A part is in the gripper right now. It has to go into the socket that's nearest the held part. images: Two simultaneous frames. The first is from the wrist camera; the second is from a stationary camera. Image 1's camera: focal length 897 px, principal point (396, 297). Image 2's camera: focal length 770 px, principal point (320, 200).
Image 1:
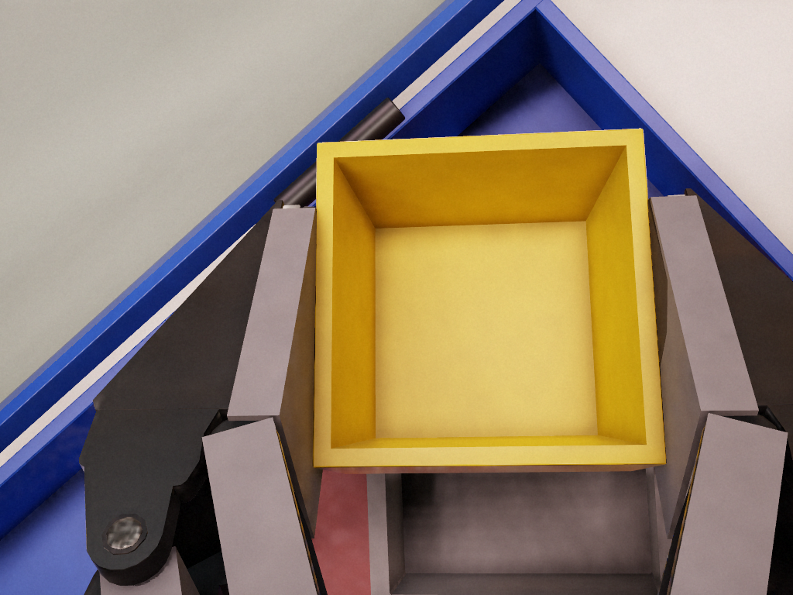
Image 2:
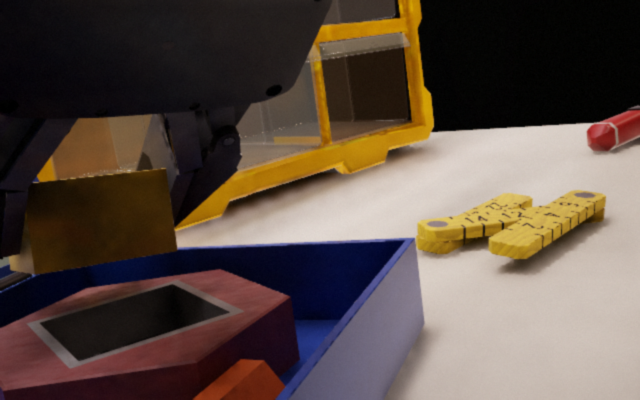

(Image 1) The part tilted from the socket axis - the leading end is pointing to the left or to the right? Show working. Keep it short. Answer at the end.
Leading end at (482, 331)
20 mm back along its center line: (482, 306)
If it were straight, that would be at (470, 326)
The difference has a component of 11.7 px to the right
At about 6.94 px/mm, that's 11.7 / 6.94 = 1.7 mm
Its back end leans asin(1.7 / 20) = 5° that way, so its leading end points to the left
So: Left
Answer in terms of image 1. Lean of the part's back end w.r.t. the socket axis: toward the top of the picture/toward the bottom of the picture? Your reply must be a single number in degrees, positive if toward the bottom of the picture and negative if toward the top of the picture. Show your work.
Leading end at (482, 331)
20 mm back along its center line: (482, 306)
If it were straight, that would be at (470, 326)
The difference has a component of 21.0 px toward the top of the picture
At about 6.94 px/mm, that's 21.0 / 6.94 = 3.0 mm
Its back end leans asin(3.0 / 20) = 9° that way, so its leading end points toward the bottom of the picture
So: -9
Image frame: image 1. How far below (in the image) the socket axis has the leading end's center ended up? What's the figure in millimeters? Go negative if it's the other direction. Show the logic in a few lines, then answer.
Leading end at (482, 331), socket at (515, 459)
Gap along the axis ≈ 16.4 mm
Pushed straight in, it lands at (490, 334)
Its miss has a component of 124.8 px toward the top of the picture
Scale that way ≈ 5.51 px/mm
Offset = 124.8 / 5.51 = 22.6 mm
So: -22.6
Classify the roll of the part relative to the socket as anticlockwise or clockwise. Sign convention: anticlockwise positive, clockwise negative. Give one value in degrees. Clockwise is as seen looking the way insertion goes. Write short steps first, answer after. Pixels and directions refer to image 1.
Across its leading end, its midline runs from (345, 334) to (623, 327)
Matched to the socket, that would run from (345, 336) to (623, 326)
So it's rolled about 1° clockwise
So: -1
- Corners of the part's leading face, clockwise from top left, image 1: (345, 204), (615, 194), (632, 471), (344, 474)
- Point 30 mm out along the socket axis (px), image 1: (504, 480)
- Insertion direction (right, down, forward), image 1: [0.18, 0.07, 0.98]
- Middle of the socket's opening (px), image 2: (131, 317)
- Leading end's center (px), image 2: (91, 261)
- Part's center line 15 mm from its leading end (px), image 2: (85, 218)
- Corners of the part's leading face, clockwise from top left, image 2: (10, 270), (136, 250), (178, 251), (35, 275)
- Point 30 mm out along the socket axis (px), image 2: (114, 229)
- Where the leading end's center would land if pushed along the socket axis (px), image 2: (100, 306)
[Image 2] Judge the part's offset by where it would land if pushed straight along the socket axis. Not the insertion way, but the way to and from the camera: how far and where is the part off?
21.1 mm too far from the camera
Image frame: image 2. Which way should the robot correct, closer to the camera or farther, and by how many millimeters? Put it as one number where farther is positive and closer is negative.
-21.1 mm
